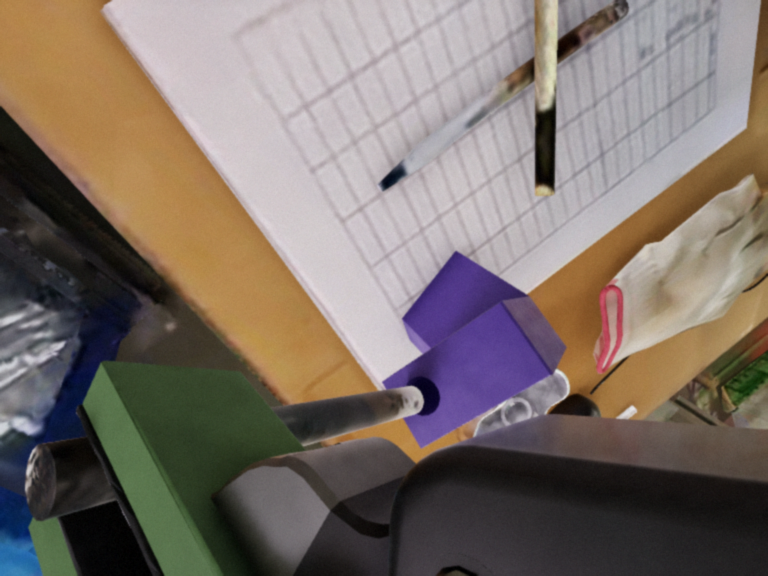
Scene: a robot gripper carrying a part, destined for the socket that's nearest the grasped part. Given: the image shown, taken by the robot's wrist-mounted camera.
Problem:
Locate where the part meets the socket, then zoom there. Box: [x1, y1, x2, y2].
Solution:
[360, 350, 470, 460]
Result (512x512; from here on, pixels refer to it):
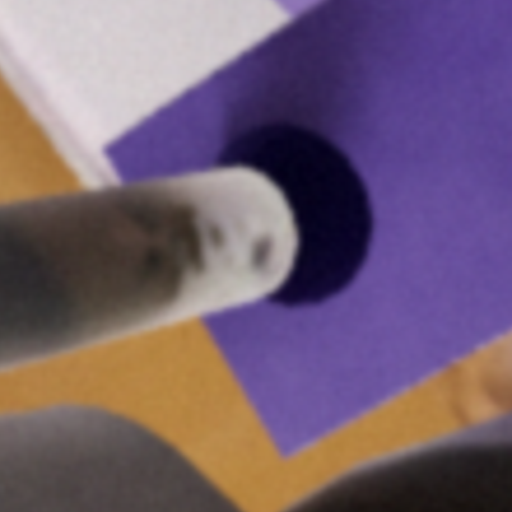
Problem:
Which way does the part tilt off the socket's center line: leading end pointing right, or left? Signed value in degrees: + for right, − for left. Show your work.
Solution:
Leading end at x=239, y=232
20 mm back along its center line: x=89, y=266
If it were straight, that would be at x=109, y=312
The difference has a component of 22.0 px left
At about 14.92 px/mm, that's 22.0 / 14.92 = 1.5 mm
Its tail end leans asin(1.5 / 20) = 4° that way, so its leading end points right
Answer: 4
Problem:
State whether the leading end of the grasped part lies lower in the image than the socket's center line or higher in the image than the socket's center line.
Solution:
lower
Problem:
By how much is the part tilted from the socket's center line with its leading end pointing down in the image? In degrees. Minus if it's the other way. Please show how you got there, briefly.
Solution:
Leading end at x=239, y=232
20 mm back along its center line: x=89, y=266
If it were straight, that would be at x=109, y=312
The difference has a component of 42.4 px up in the image
At about 16.52 px/mm, that's 42.4 / 16.52 = 2.6 mm
Its tail end leans asin(2.6 / 20) = 7° that way, so its leading end points down in the image
Answer: 7
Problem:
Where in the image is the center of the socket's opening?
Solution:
x=285, y=214
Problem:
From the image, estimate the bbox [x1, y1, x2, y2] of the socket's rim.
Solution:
[202, 122, 373, 306]
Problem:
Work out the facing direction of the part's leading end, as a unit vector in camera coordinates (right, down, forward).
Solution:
[0.51, 0.12, 0.85]
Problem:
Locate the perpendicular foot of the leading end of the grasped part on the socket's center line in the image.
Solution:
x=270, y=224
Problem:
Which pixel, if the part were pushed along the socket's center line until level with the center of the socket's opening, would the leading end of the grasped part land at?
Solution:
x=255, y=222
